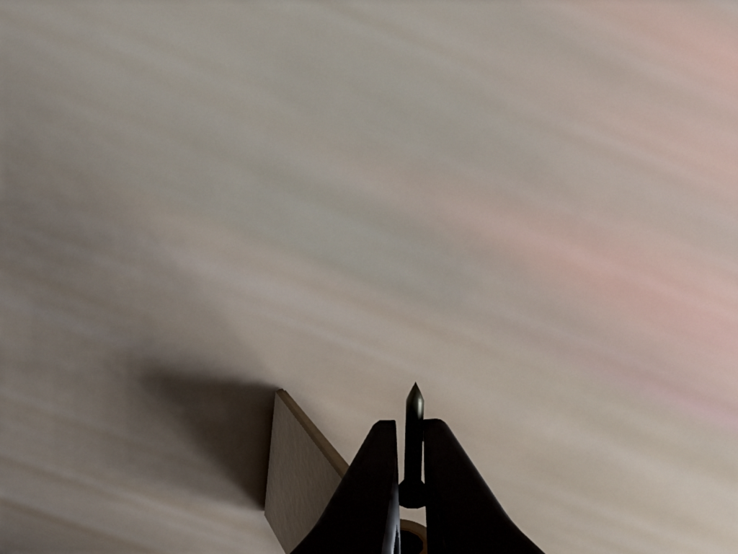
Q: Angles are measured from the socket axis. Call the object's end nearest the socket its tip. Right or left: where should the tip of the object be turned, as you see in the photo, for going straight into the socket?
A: left
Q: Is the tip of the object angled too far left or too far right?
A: Too far right
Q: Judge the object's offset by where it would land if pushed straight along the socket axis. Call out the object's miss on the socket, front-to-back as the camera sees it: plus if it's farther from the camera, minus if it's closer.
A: -1.8 mm
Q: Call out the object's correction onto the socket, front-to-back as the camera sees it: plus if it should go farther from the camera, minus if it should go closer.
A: +1.8 mm
